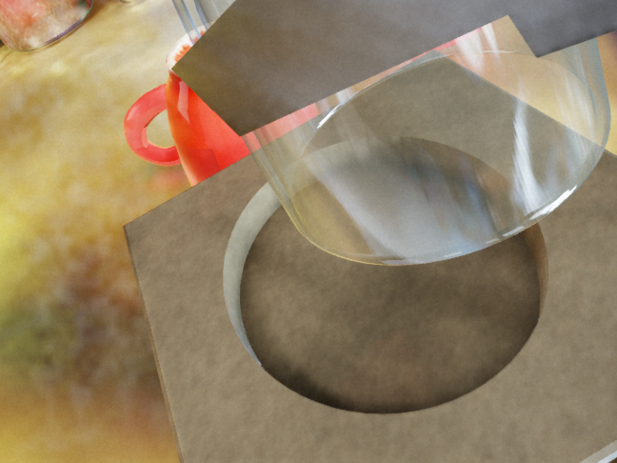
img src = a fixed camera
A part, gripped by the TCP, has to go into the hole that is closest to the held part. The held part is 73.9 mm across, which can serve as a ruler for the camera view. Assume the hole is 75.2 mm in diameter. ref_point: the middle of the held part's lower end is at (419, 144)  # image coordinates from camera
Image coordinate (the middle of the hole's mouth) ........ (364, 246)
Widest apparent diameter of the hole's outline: 326 px
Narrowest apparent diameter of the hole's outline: 276 px
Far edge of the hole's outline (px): (353, 139)
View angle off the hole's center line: 33 degrees
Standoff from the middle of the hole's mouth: 9.9 mm
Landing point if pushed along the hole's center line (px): (421, 170)
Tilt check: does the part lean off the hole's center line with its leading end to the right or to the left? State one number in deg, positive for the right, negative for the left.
+12
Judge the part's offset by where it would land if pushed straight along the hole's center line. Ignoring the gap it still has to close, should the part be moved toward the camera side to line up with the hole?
Yes
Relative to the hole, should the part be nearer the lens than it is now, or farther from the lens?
Nearer
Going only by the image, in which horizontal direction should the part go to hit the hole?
Leftward
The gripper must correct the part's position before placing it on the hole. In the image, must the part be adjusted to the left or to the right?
To the left
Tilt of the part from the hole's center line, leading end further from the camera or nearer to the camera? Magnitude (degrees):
Nearer, 7 degrees
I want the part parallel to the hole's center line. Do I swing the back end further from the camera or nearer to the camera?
Nearer
